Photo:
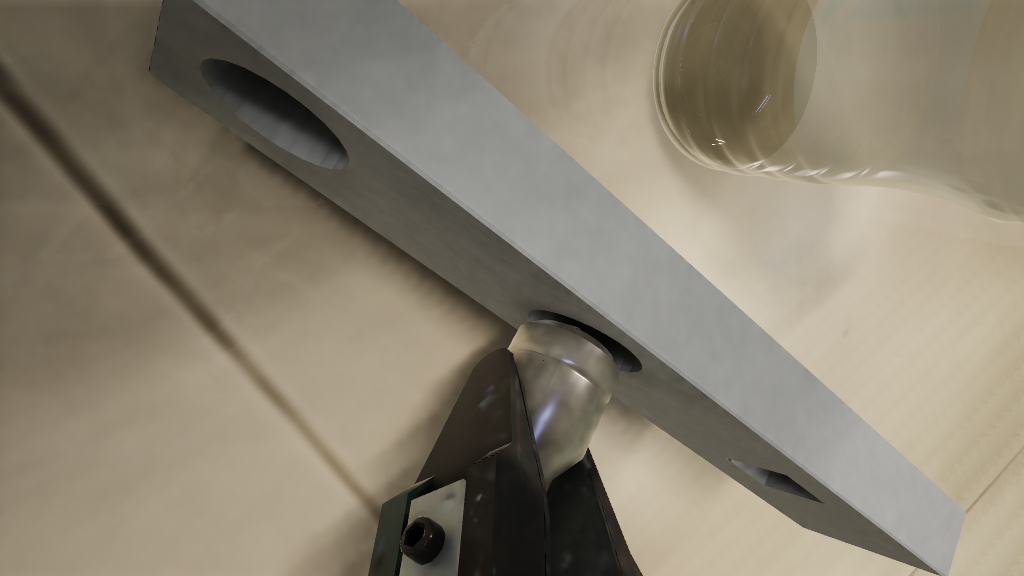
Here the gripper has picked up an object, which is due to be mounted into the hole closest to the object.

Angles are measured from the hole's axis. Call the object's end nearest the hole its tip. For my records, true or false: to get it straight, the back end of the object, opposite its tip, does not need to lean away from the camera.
False

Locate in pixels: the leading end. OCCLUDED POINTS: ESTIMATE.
[572, 345]

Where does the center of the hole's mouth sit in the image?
[583, 341]

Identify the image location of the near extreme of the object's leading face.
[581, 326]

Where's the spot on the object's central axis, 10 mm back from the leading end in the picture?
[549, 390]

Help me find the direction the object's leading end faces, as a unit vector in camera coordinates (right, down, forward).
[0.45, -0.79, 0.41]

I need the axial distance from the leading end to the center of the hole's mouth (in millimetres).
1.7

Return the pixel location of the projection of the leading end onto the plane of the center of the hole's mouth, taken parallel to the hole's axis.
[575, 338]

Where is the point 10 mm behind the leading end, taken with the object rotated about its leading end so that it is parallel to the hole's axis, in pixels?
[549, 392]
